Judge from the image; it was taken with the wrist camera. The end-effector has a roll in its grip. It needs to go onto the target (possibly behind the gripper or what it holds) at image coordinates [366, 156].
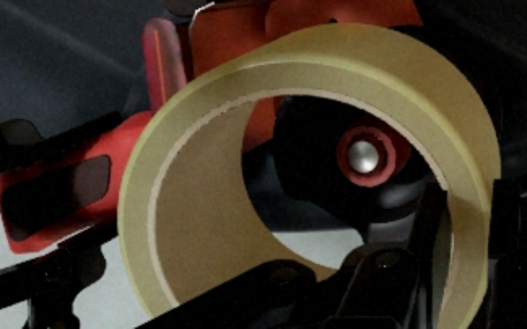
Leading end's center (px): (354, 166)
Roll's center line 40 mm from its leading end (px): (315, 223)
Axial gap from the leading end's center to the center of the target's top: 7 mm
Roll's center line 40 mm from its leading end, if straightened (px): (297, 214)
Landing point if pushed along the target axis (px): (362, 159)
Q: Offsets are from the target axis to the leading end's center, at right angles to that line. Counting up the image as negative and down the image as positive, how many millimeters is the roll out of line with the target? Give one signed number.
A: +1 mm
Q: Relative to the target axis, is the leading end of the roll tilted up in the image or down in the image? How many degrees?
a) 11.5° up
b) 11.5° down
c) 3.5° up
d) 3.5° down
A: c
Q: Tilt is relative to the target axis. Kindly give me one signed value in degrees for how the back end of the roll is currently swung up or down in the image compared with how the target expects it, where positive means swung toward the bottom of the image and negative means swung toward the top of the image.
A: +3.5°
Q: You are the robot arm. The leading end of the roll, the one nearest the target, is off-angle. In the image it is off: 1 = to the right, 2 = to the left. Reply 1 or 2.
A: 2
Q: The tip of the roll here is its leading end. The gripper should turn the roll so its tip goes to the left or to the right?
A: So the tip goes to the right.
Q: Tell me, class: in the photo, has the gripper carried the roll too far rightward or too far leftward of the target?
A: It has carried it too far leftward.
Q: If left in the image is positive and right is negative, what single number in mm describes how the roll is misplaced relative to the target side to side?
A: +1 mm
